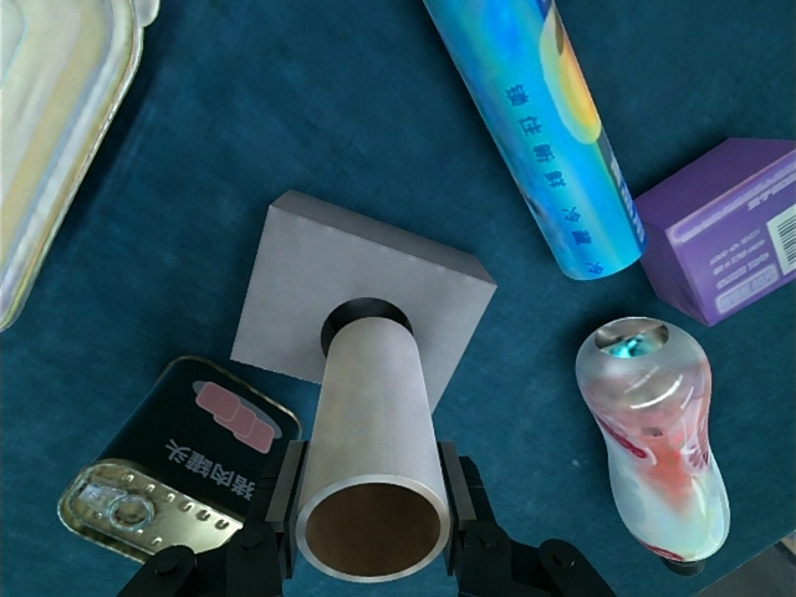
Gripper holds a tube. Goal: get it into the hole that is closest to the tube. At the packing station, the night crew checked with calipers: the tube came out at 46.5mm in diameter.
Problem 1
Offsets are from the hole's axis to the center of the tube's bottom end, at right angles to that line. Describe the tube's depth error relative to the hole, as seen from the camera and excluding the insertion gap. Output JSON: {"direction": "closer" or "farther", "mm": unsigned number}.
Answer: {"direction": "farther", "mm": 9.3}
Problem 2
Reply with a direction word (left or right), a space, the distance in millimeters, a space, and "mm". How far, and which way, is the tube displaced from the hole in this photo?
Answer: right 3.4 mm
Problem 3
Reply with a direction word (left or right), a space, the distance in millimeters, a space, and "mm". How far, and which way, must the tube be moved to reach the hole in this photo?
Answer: left 3.4 mm
